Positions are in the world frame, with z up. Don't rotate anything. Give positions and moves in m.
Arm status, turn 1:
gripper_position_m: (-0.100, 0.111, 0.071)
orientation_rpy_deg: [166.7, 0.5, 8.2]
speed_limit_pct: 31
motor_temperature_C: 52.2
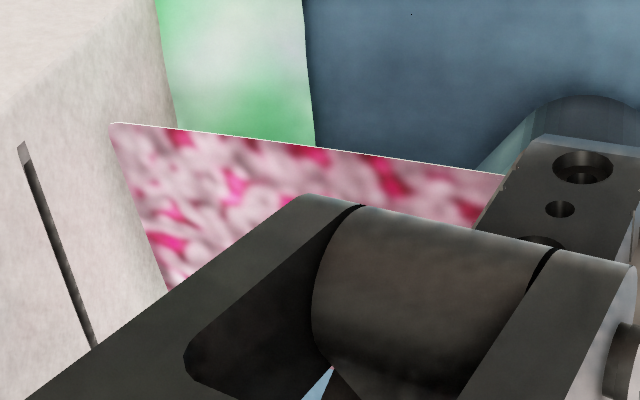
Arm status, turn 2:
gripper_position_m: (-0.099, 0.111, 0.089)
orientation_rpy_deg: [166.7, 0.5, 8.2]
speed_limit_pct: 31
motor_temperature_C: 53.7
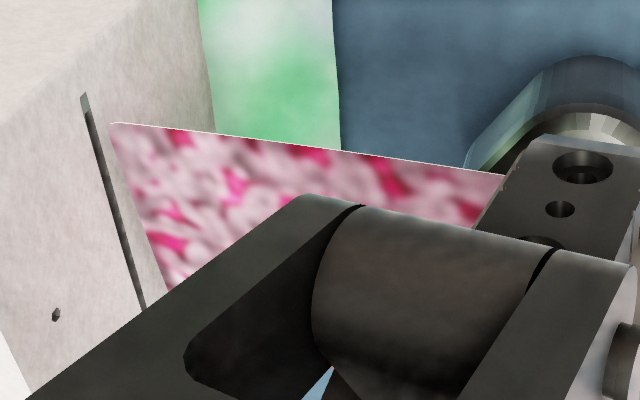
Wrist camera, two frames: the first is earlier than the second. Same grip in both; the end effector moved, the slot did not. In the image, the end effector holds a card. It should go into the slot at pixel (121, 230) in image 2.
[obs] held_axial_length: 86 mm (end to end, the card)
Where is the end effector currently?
(-0.099, 0.111, 0.089)
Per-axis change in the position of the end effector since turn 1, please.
(0.001, 0.000, 0.018)
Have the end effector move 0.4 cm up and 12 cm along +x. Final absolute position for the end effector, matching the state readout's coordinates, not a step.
(0.021, 0.111, 0.093)
